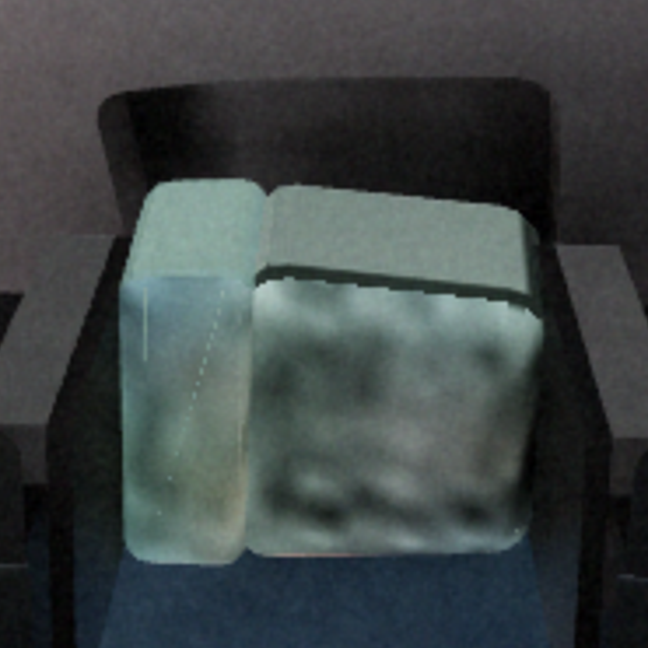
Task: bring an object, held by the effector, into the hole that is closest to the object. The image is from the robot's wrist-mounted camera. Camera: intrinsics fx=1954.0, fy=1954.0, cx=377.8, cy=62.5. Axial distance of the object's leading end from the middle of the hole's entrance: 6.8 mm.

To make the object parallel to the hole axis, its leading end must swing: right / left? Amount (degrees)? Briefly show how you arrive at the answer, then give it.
Leading end at (336, 313)
20 mm back along its center line: (333, 431)
If it were straight, that would be at (332, 506)
The difference has a component of 0.2 px left
At about 13.13 px/mm, that's 0.2 / 13.13 = 0.0 mm
Its back end leans asin(0.0 / 20) = 0° that way
Answer: 0 degrees

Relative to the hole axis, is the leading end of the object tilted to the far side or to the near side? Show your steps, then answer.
If it were straight, the object would be seen about 47° from end-on
It's seen about 26° from end-on
Its back end leans 47 - 26 = 21° to the near side, so its leading end points to the far side
Answer: Far side

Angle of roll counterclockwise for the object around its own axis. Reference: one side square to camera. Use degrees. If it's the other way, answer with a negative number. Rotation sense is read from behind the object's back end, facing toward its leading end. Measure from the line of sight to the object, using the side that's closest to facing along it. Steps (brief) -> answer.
Across its leading end, its midline runs from (146, 308) to (525, 318)
Square to the camera, that would run from (146, 309) to (525, 317)
So it's rolled about 1° clockwise
Answer: -1

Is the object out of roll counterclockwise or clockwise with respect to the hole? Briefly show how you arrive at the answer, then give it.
Across its leading end, its midline runs from (146, 308) to (525, 318)
Matched to the hole, that would run from (148, 330) to (525, 296)
So it's rolled about 8° clockwise
Answer: Clockwise

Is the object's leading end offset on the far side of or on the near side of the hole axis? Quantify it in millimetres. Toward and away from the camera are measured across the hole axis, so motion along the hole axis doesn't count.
Far side, 5.9 mm

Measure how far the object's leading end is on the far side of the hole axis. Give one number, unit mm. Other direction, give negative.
5.9
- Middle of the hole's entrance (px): (341, 207)
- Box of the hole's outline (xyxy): [96, 77, 560, 338]
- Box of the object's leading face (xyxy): [146, 174, 529, 440]
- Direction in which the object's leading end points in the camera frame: [-0.01, -0.32, 0.95]
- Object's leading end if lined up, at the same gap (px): (340, 265)
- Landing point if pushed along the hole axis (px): (337, 255)
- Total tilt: 21 degrees
